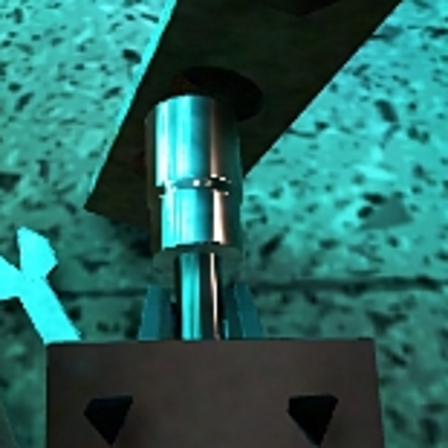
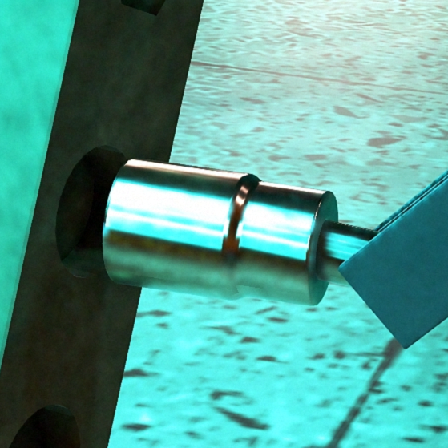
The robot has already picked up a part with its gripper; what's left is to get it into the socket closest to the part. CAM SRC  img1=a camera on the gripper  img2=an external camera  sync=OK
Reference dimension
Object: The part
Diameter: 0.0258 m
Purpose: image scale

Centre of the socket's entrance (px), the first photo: (215, 95)
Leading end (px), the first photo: (190, 120)
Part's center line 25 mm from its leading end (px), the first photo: (194, 199)
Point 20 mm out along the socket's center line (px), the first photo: (203, 153)
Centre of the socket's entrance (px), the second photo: (95, 212)
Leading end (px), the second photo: (124, 220)
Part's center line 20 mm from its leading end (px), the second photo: (218, 233)
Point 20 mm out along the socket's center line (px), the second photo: (176, 231)
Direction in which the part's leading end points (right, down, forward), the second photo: [-0.97, -0.14, 0.21]
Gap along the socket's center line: 11 mm
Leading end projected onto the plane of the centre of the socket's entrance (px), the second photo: (80, 209)
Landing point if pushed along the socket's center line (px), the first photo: (197, 89)

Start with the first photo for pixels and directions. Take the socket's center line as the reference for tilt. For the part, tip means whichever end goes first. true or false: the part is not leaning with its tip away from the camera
false

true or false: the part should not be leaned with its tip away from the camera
true

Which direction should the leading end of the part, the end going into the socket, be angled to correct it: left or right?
right

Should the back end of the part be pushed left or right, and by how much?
Left, 14°

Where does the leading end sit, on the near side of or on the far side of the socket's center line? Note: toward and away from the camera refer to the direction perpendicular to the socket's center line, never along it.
Near side

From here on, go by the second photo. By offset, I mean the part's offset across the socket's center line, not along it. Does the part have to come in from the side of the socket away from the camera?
No
